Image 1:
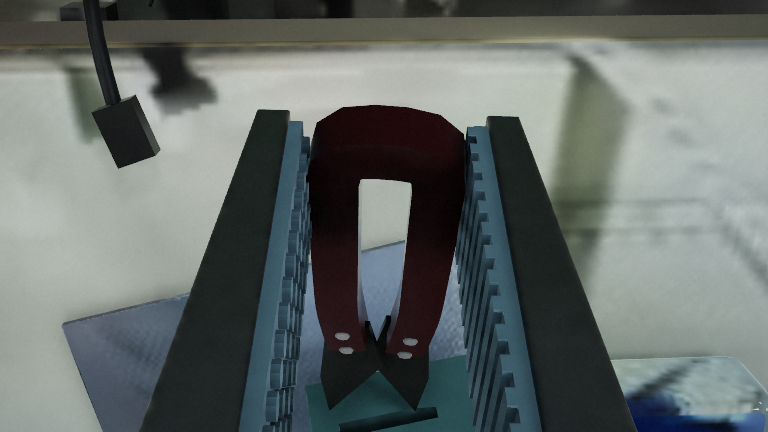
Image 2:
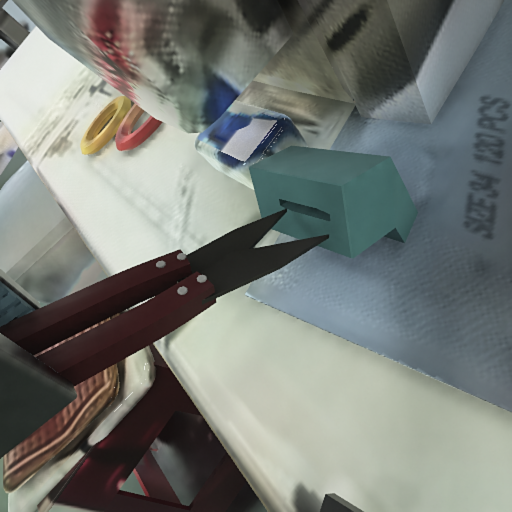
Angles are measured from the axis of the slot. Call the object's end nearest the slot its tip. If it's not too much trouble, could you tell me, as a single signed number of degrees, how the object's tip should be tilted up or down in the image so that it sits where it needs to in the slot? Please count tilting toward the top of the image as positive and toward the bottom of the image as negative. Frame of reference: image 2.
+5°

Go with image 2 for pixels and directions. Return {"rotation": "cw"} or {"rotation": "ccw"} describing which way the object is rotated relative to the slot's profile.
{"rotation": "cw"}

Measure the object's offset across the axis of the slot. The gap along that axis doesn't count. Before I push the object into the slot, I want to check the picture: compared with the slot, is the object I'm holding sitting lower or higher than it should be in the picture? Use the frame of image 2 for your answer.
lower

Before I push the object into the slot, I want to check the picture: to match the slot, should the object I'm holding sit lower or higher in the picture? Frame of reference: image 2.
higher

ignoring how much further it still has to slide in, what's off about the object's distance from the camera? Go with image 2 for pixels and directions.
it's too close

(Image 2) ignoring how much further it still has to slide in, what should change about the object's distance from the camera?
make it farther
